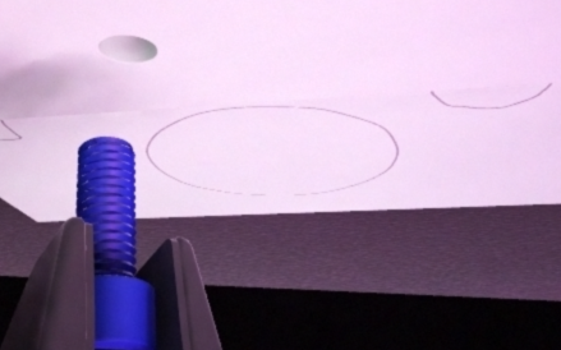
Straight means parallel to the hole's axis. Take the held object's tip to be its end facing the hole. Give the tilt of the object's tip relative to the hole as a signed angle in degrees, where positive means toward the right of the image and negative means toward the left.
-4.2°
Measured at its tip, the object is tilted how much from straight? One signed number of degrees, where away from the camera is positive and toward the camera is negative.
+9.3°
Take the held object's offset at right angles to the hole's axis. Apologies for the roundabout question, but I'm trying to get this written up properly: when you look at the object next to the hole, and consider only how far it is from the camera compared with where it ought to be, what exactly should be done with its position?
Move it farther from the camera
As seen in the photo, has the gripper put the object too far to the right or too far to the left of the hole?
It has put it too far to the left.
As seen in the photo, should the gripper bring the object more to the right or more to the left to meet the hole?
It should bring it more to the right.
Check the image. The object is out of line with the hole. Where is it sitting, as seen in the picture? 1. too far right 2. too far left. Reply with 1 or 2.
2
